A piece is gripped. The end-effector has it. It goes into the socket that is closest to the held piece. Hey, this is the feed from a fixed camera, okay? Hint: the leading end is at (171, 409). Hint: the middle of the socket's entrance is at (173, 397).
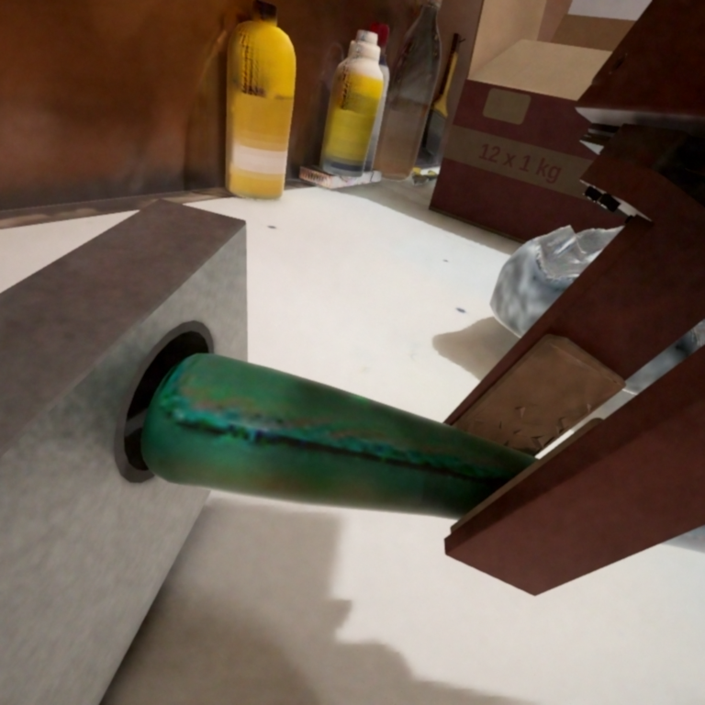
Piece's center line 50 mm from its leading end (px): (379, 455)
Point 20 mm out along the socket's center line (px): (254, 419)

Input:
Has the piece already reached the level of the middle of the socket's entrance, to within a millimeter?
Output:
Yes
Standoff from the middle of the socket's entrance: 0.0 cm
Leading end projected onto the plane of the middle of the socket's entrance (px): (170, 408)
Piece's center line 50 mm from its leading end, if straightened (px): (377, 466)

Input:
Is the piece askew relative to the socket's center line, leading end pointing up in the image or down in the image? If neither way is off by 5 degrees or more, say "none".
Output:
none

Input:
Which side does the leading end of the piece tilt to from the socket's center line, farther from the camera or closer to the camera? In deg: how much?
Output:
Closer, 2.2 degrees

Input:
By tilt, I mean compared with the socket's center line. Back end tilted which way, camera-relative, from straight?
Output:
Away from the camera.
